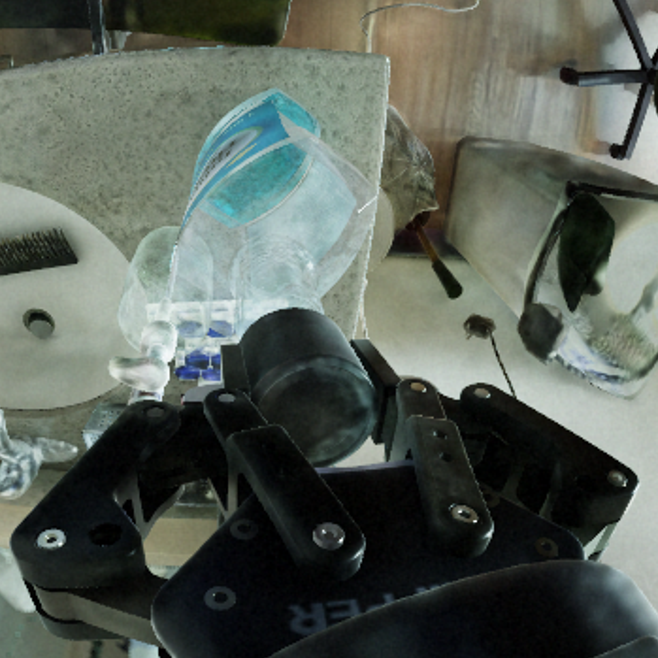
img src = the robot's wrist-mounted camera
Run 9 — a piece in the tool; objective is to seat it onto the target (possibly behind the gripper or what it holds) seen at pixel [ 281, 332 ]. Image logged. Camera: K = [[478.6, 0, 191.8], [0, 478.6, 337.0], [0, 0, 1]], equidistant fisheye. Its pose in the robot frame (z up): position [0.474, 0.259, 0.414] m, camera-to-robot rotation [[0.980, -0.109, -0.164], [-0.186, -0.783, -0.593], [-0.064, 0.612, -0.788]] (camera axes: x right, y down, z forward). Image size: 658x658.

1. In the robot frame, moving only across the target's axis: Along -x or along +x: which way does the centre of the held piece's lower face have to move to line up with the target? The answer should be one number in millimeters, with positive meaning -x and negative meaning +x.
2.7
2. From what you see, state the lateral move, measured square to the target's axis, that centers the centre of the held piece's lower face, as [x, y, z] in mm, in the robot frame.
[-2.7, 1.5, 0.0]
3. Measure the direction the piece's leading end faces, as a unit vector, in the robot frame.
[-0.09, -0.26, -0.96]
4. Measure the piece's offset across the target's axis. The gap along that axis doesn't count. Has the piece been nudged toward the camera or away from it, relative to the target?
Away from it
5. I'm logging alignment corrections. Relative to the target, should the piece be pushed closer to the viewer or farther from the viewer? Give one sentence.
It should be pushed closer to the viewer.
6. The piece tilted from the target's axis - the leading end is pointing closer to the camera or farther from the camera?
Farther
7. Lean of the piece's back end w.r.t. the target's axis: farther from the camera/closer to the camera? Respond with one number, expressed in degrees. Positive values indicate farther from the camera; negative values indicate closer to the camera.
-15.2
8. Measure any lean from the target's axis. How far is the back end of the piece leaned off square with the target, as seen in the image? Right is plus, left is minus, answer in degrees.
5.8°
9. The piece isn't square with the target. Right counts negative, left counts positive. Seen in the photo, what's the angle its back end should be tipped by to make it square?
5.8°
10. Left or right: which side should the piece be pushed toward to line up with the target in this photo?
left
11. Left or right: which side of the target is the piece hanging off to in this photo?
right
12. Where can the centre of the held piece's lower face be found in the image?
[292, 359]
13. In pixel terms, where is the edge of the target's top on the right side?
[324, 325]
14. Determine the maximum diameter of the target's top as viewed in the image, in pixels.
87 px
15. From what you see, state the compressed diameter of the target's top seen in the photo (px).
69 px
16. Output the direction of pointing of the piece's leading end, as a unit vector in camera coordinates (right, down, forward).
[0.02, -0.37, 0.93]
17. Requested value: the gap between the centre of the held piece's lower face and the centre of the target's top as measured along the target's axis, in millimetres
15.5 mm
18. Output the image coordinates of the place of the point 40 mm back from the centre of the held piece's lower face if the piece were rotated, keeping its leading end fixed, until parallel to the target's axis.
[303, 443]
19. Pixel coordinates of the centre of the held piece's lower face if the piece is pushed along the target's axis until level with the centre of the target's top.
[288, 334]
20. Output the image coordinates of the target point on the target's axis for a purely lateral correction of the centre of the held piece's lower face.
[284, 357]
